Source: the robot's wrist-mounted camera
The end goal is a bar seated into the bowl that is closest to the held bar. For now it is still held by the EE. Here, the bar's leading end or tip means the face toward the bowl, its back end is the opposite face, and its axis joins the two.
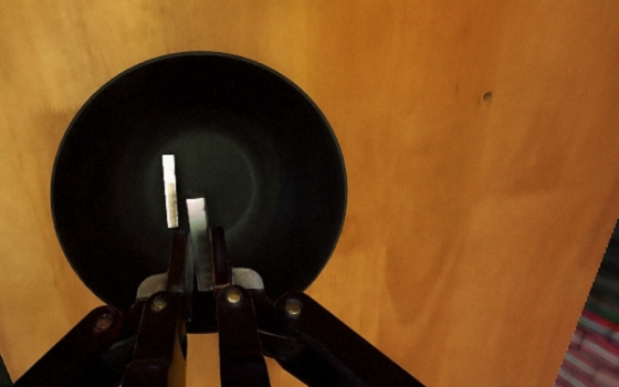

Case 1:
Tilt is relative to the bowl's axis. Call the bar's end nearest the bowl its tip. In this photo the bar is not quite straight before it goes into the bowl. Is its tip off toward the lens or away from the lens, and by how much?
Toward the lens, 5°
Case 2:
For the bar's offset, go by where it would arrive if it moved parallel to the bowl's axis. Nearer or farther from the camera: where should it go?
nearer
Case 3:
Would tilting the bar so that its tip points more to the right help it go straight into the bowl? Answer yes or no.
no
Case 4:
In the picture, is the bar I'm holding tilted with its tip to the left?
No
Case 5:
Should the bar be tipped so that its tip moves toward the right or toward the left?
Its tip should move toward the left.
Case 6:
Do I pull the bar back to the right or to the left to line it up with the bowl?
right
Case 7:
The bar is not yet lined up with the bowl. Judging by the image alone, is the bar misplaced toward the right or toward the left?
Toward the left
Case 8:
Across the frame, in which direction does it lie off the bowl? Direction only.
left
